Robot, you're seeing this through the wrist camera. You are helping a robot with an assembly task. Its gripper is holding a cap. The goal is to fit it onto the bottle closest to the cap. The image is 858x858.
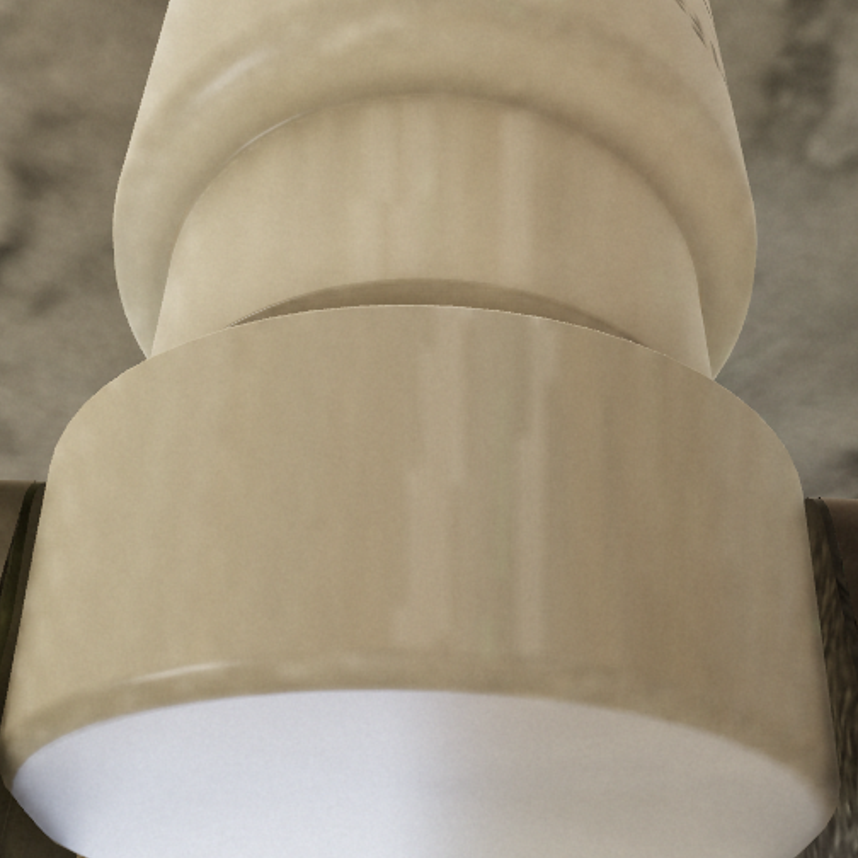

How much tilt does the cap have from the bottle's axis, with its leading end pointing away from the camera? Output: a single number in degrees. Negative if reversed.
-10
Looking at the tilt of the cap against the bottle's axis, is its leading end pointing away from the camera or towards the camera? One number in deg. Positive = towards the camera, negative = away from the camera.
10
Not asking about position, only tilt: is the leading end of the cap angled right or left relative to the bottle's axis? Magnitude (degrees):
0 deg
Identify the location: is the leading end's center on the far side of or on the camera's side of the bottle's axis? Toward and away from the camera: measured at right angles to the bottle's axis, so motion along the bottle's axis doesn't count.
Camera's side
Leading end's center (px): (425,535)
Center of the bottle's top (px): (428,513)
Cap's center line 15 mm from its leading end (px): (418,769)
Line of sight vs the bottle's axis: 51 deg
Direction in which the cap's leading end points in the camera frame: [0.03, -0.87, 0.49]
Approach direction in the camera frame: [0.04, -0.78, 0.63]
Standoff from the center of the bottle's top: 6 mm
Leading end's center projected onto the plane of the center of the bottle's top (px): (427,458)
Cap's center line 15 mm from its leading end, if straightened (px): (418,751)
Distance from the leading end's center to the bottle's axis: 6 mm
